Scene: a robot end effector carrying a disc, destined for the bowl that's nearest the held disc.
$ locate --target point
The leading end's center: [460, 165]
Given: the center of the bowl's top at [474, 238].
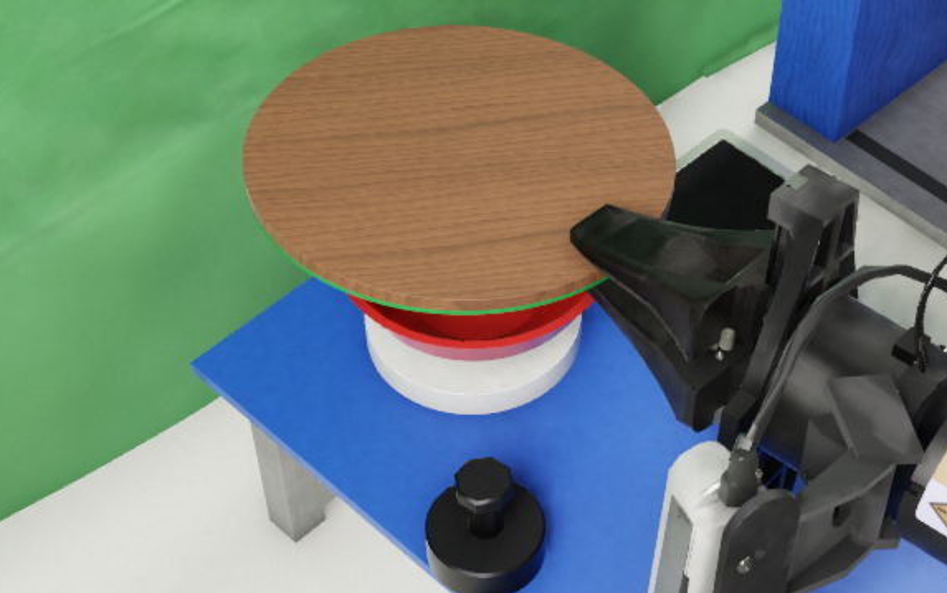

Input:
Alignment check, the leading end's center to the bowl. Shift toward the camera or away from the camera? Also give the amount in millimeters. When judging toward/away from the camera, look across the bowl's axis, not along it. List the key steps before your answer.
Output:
Leading end at [460, 165], bowl at [474, 238]
Gap along the axis ≈ 23.9 mm
Pushed straight on, it lands at [462, 211]
Its miss has a component of 27.9 px away from the camera
Scale that way ≈ 1.94 px/mm
Offset = 27.9 / 1.94 = 14.4 mm
So: Toward, 14.4 mm
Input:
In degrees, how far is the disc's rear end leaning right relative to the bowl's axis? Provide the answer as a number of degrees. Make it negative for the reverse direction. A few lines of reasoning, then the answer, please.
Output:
Leading end at [460, 165]
10 mm back along its center line: [460, 143]
If it were straight, that would be at [459, 145]
The difference has a component of 1.3 px right
At about 2.78 px/mm, that's 1.3 / 2.78 = 0.5 mm
Its rear end leans asin(0.5 / 10) = 3° that way, so its leading end points left
So: 3
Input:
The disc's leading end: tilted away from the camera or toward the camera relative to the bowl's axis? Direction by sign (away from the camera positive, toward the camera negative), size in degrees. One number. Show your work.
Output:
Leading end at [460, 165]
10 mm back along its center line: [460, 143]
If it were straight, that would be at [459, 145]
The difference has a component of 1.5 px away from the camera
At about 1.92 px/mm, that's 1.5 / 1.92 = 0.8 mm
Its rear end leans asin(0.8 / 10) = 5° that way, so its leading end points toward the camera
So: -5
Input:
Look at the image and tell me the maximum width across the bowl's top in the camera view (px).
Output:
285 px
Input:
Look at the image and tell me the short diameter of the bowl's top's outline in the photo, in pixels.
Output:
207 px
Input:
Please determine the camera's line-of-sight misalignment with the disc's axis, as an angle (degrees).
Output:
51°
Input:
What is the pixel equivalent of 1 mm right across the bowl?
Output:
2.7
